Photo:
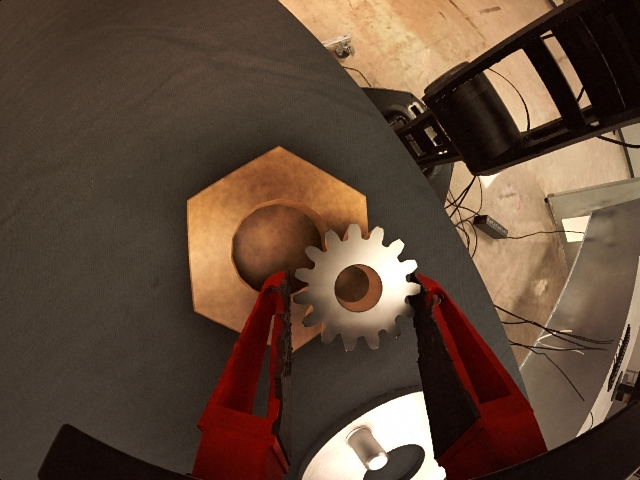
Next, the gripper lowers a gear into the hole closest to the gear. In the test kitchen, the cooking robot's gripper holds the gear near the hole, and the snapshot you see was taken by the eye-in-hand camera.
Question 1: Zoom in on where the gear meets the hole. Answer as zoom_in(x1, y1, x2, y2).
zoom_in(210, 70, 560, 420)
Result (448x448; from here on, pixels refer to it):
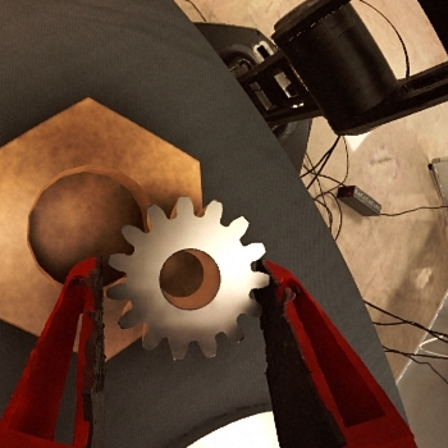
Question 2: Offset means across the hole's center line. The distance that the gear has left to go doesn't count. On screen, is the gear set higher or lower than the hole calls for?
lower
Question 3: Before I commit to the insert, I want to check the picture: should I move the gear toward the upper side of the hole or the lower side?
Move it toward the upper side in the picture.
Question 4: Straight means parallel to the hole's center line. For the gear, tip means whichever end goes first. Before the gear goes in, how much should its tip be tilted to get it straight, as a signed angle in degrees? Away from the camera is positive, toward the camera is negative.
-18°
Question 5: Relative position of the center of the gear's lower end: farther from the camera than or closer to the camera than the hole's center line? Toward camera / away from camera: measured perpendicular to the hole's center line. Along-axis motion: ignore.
farther
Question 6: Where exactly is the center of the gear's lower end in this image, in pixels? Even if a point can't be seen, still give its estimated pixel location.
[180, 274]
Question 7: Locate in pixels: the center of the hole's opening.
[93, 231]
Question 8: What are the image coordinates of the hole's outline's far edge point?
[155, 248]
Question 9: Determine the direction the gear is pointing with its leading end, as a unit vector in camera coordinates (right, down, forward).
[0.02, 0.11, 0.99]
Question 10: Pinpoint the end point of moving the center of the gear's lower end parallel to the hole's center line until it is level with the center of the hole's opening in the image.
[171, 271]
